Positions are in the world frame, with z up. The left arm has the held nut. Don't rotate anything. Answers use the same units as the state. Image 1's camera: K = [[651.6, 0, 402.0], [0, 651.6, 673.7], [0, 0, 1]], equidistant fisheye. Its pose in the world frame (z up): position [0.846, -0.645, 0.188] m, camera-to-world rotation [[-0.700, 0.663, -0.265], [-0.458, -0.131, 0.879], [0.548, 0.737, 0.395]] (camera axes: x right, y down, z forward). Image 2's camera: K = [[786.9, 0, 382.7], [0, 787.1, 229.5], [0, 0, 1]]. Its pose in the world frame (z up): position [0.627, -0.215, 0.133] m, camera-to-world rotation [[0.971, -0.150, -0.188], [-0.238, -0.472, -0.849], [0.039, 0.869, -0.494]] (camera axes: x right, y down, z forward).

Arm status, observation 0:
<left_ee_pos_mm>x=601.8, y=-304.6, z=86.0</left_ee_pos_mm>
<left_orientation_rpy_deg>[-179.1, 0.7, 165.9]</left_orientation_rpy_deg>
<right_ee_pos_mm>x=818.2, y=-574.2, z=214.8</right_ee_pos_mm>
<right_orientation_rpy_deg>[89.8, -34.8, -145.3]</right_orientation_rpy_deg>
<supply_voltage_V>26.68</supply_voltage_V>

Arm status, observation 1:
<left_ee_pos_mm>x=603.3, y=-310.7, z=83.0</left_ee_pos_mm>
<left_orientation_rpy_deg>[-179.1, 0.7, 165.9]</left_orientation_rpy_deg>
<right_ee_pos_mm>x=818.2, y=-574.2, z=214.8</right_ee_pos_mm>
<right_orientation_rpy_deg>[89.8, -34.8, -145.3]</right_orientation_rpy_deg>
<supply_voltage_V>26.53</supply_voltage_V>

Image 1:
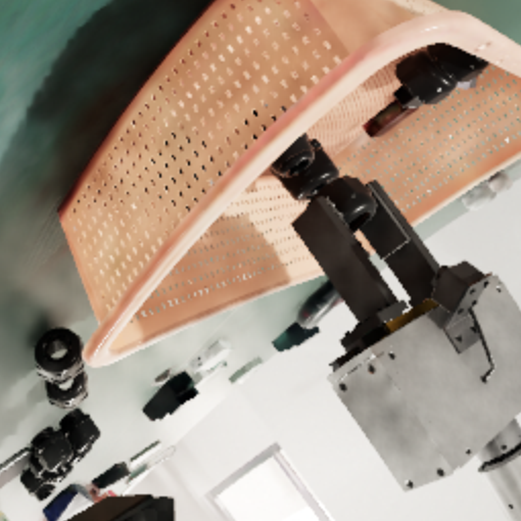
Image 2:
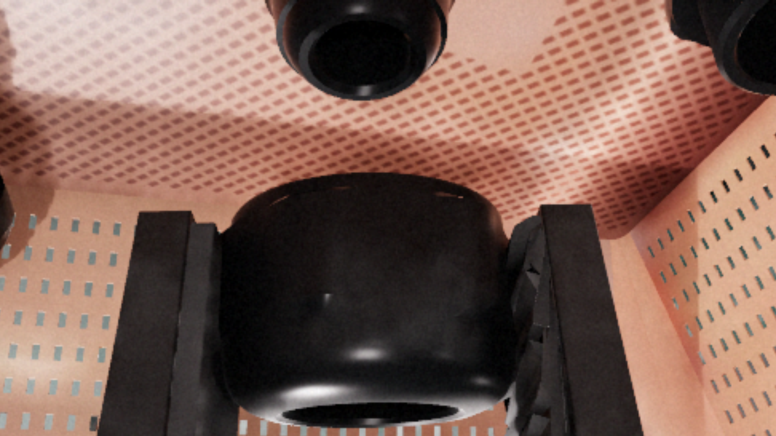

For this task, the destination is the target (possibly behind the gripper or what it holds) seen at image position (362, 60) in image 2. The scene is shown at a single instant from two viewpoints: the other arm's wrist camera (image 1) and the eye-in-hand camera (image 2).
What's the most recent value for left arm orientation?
[-179.1, 0.7, 165.9]
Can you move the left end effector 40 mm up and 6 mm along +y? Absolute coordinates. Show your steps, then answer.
Now at x=603.3, y=-310.7, z=83.0
Move by x=0.0, y=6.0, z=40.0
x: 603.3 + 0.0 = 603.3
y: -310.7 + 6.0 = -304.7
z: 83.0 + 40.0 = 123.0
So: x=603.3, y=-304.7, z=123.0
